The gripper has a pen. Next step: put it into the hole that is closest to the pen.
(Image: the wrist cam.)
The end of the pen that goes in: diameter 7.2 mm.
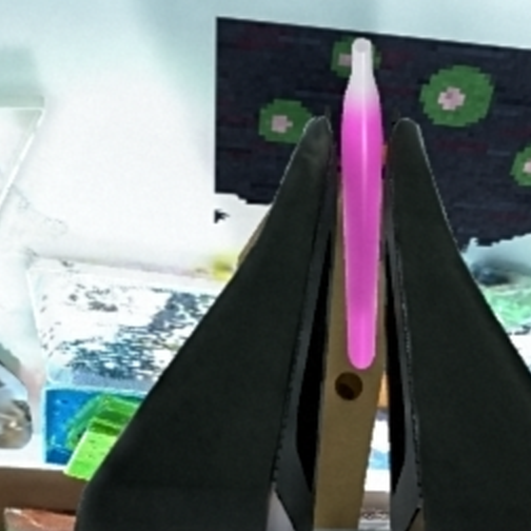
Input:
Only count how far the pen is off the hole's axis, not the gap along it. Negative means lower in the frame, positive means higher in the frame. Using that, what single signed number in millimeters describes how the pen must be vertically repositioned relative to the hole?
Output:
-2.4 mm
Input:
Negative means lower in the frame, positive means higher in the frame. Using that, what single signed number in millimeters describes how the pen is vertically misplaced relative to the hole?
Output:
+2.4 mm
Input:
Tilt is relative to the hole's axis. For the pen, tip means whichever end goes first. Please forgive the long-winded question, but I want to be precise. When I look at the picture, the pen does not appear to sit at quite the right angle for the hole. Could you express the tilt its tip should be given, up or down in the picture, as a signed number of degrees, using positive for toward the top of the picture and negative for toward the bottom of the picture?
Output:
+7.7°
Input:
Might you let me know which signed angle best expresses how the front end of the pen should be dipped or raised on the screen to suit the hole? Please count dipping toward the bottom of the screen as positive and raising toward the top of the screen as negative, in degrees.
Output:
-7.7°
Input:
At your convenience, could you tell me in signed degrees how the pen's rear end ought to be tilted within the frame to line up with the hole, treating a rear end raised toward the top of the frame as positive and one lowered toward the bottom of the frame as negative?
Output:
-7.7°
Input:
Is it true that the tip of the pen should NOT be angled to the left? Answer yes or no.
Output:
no
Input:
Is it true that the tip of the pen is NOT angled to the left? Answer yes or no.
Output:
yes
